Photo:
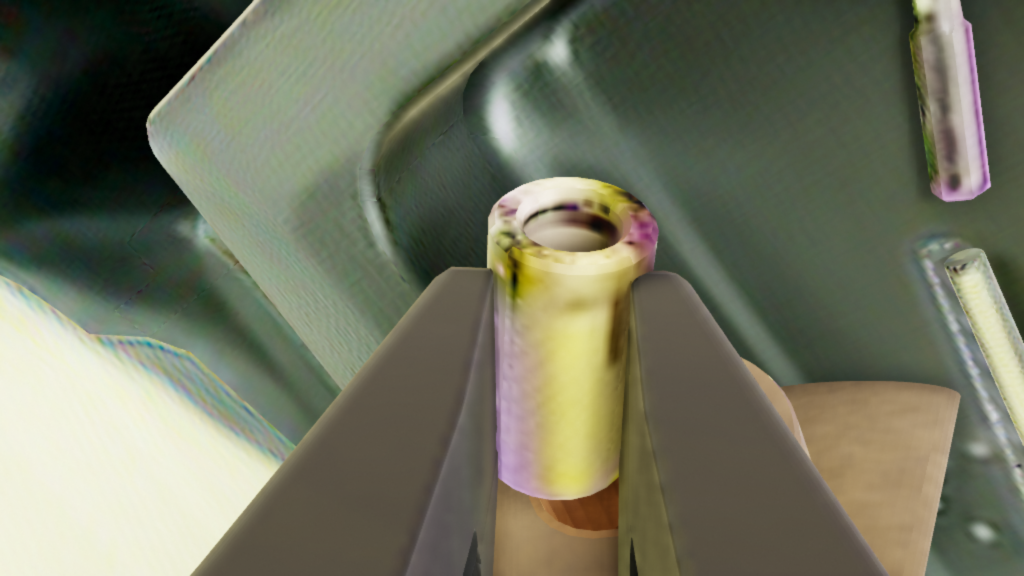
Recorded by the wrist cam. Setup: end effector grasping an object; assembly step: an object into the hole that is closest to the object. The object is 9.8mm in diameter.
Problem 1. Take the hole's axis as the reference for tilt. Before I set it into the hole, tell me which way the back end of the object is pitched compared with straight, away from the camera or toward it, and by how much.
Toward the camera by 9.7°
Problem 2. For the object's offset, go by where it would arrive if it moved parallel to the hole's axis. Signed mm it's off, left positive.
4 mm
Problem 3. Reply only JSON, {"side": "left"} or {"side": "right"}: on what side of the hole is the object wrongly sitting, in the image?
{"side": "left"}
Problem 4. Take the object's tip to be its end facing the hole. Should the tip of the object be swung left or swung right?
It should be swung right.
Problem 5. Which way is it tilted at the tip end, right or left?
left
